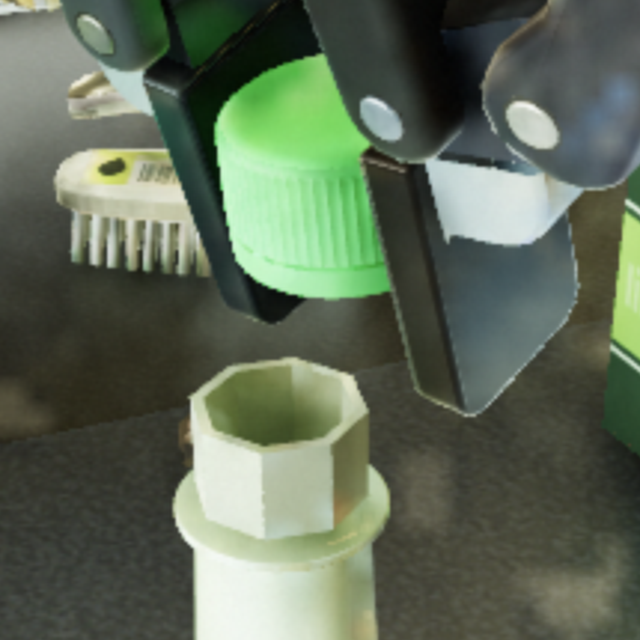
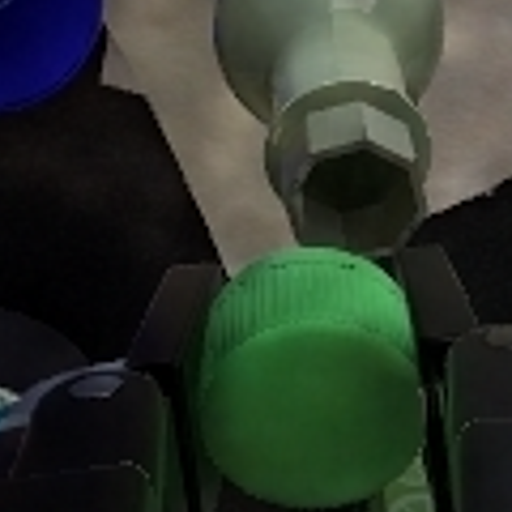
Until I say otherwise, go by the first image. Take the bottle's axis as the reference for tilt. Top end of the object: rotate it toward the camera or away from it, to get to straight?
Away
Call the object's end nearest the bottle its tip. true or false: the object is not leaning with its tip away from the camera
false
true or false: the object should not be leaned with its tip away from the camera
true
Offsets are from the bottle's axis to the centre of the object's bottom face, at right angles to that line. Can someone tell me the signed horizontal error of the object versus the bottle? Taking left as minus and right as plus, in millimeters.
+8 mm
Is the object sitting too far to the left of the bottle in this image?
No
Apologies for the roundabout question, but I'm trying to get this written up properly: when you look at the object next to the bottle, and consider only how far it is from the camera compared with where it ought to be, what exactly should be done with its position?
Move it farther from the camera
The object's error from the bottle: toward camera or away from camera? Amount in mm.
Toward camera, 2 mm.
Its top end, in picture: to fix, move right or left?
right
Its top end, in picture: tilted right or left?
left
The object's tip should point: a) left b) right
a
